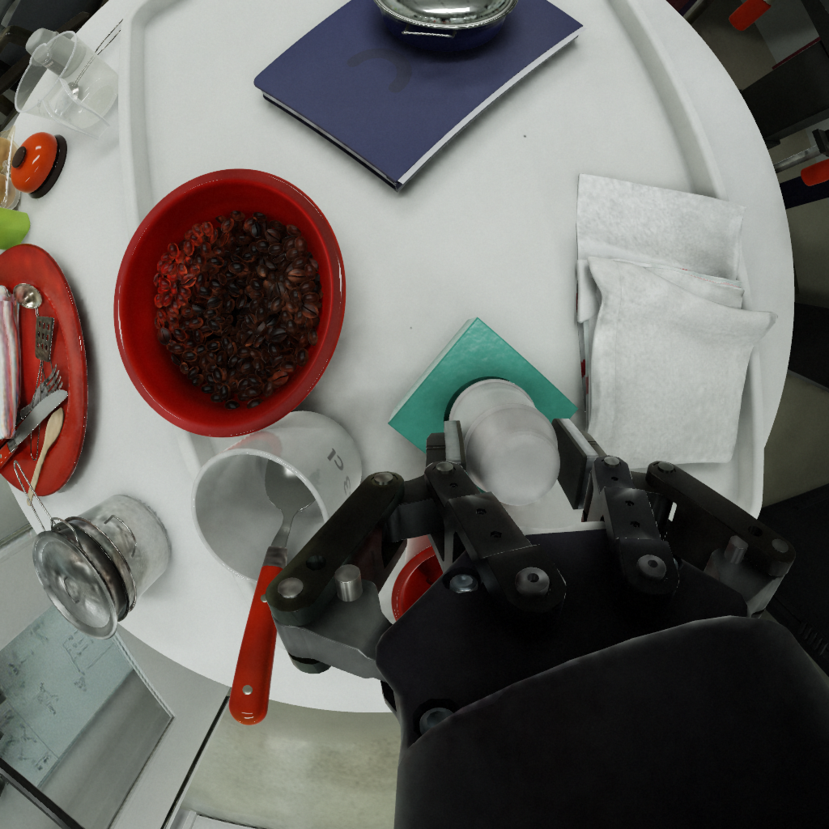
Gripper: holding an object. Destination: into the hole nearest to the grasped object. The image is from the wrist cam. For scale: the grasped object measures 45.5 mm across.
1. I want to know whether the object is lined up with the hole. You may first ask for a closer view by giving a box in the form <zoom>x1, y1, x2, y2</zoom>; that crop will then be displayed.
<zoom>390, 330, 580, 520</zoom>
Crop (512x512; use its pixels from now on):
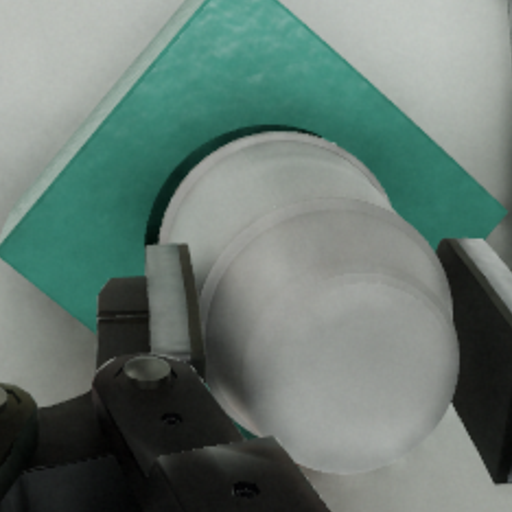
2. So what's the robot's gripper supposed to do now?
Shift the object 4 mm down in the image. Then slide it straight in.
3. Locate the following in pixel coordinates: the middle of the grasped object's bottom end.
(278, 251)
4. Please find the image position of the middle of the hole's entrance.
(267, 248)
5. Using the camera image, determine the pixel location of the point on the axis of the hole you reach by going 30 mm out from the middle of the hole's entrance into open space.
(292, 284)
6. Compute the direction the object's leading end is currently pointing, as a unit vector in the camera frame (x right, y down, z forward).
[0.04, -0.20, 0.98]
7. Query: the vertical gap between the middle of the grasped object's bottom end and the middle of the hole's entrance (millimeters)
21 mm
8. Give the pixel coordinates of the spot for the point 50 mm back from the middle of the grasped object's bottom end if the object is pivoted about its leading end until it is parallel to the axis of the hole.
(333, 329)
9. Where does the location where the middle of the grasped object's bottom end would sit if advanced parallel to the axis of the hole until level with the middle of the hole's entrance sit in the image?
(262, 229)
